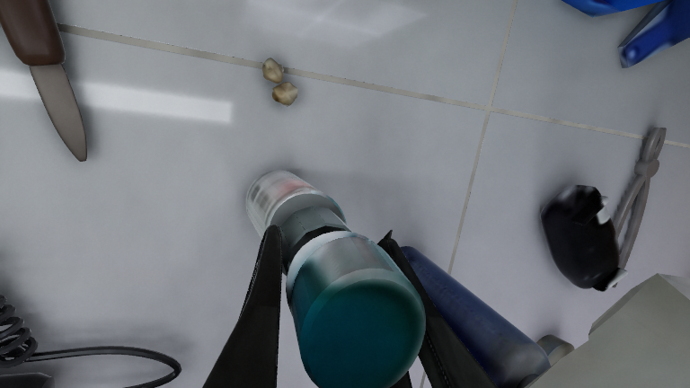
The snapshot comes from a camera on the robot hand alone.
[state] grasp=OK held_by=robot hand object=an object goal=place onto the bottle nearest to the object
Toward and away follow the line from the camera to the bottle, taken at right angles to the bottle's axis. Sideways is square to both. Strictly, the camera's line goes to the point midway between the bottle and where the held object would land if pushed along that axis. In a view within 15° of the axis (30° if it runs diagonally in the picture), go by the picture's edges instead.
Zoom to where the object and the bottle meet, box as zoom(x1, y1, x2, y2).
zoom(230, 180, 420, 370)
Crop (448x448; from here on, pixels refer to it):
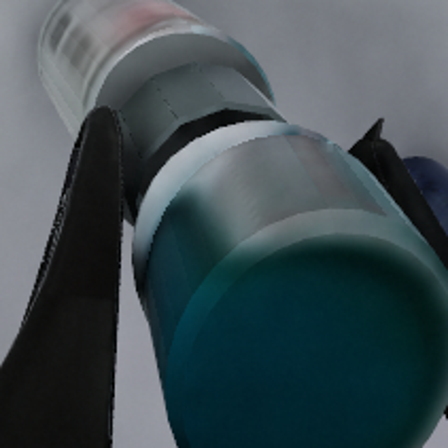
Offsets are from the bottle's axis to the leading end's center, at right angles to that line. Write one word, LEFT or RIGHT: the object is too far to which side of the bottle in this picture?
LEFT
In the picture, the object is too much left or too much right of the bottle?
Too much left
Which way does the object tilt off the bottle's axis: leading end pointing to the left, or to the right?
Right
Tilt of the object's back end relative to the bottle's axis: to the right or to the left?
Left
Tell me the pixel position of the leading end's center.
(260, 262)
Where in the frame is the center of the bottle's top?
(224, 190)
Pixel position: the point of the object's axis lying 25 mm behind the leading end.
(308, 399)
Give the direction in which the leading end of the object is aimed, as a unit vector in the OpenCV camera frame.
[-0.22, -0.30, 0.93]
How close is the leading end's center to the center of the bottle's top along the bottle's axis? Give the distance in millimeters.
19.5 mm
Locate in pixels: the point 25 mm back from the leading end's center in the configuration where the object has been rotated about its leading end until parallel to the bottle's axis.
(335, 389)
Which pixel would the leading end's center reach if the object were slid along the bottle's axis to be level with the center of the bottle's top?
(220, 196)
